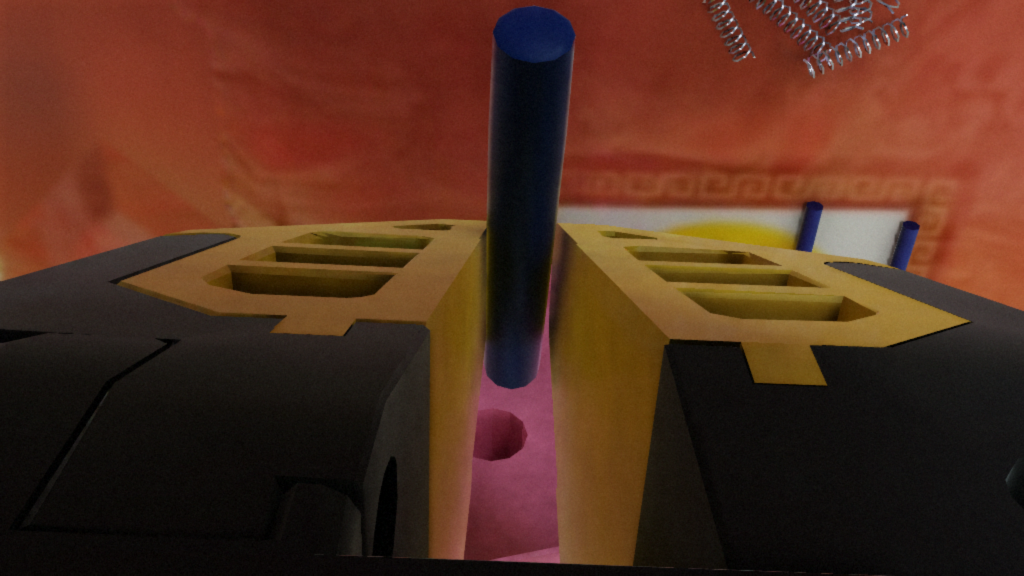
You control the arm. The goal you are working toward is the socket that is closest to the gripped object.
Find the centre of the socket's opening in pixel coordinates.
[491, 434]
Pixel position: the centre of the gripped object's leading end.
[511, 366]
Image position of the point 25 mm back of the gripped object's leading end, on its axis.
[519, 249]
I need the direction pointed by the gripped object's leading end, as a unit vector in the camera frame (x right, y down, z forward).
[-0.03, 0.55, 0.83]
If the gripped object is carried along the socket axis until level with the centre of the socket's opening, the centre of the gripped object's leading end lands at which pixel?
[506, 493]
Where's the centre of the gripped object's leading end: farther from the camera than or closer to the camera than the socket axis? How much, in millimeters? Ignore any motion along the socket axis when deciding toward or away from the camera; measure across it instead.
11.1 mm closer
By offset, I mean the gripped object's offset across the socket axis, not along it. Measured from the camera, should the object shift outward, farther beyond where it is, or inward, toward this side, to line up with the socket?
Outward
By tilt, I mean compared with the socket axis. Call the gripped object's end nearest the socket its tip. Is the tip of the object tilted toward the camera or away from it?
away
